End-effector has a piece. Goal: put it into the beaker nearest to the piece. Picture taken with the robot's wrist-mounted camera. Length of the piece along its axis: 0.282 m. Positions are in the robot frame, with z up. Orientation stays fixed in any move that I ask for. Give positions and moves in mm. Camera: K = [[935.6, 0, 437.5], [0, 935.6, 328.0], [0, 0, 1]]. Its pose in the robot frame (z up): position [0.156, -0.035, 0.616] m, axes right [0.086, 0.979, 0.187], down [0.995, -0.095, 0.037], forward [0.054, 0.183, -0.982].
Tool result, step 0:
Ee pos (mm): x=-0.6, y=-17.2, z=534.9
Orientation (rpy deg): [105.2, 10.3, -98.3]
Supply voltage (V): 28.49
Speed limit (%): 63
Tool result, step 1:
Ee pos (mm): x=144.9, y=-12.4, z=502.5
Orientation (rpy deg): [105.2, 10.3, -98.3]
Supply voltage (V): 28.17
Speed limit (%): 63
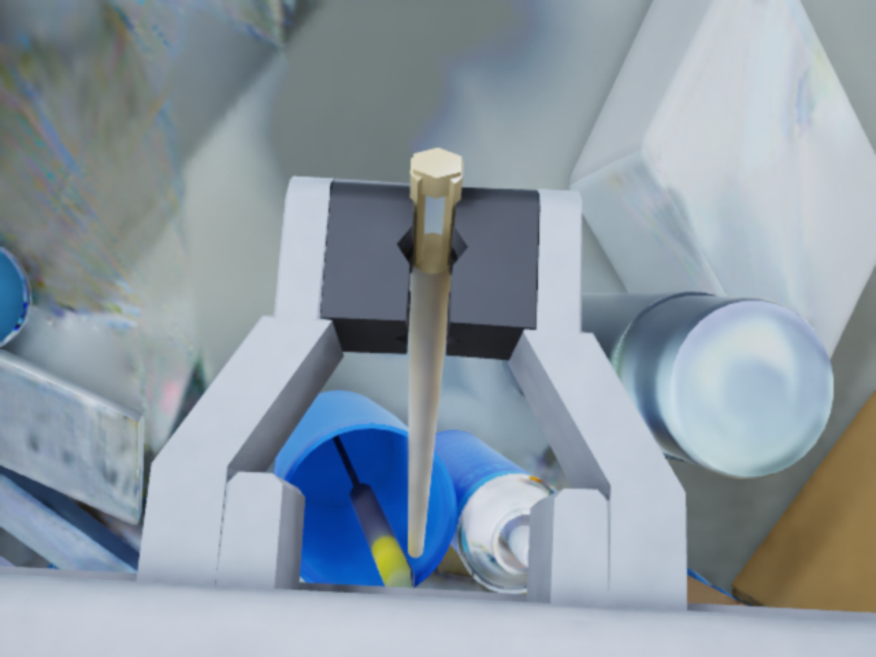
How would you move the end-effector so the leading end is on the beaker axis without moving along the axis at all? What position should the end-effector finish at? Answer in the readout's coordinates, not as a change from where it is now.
x=133.9, y=-27.2, z=502.5
